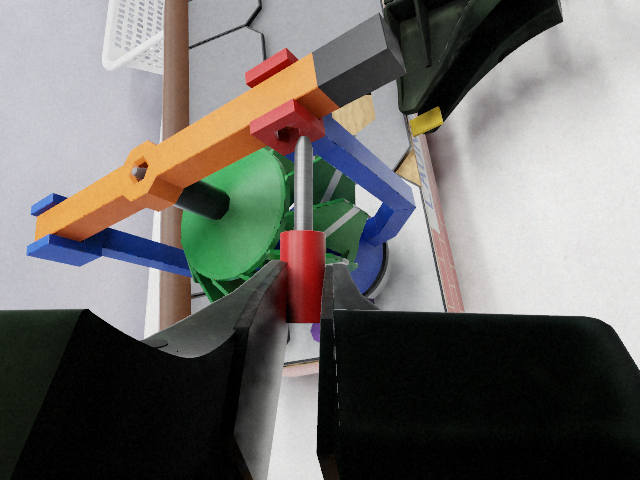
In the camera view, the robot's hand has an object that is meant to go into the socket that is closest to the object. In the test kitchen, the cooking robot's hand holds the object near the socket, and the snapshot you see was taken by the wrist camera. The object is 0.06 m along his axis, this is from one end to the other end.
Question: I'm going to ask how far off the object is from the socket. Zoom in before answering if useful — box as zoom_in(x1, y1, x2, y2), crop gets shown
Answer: zoom_in(240, 110, 370, 240)
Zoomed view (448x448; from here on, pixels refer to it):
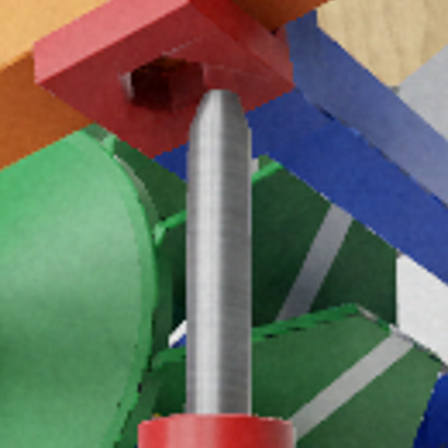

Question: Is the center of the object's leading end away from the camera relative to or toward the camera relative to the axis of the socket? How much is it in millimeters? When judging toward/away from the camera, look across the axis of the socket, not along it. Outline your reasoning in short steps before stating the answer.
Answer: Leading end at (220, 94), socket at (167, 86)
Gap along the axis ≈ 1.9 mm
Pushed straight in, it lands at (217, 77)
Its miss has a component of 3.0 px toward the camera
Scale that way ≈ 6.09 px/mm
Offset = 3.0 / 6.09 = 0.5 mm
Answer: toward, 0.5 mm

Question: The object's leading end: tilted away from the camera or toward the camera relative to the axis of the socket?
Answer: toward

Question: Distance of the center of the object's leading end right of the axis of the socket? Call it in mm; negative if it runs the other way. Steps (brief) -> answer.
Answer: Leading end at (220, 94), socket at (167, 86)
Gap along the axis ≈ 1.9 mm
Pushed straight in, it lands at (217, 77)
Its miss has a component of 51.6 px right
Scale that way ≈ 10.43 px/mm
Offset = 51.6 / 10.43 = 4.9 mm
Answer: 4.9

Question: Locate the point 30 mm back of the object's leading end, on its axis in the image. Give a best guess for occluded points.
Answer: (218, 404)

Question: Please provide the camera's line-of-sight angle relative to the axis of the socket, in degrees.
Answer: 55°

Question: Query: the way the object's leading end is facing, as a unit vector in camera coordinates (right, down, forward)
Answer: [0.00, -0.99, 0.14]
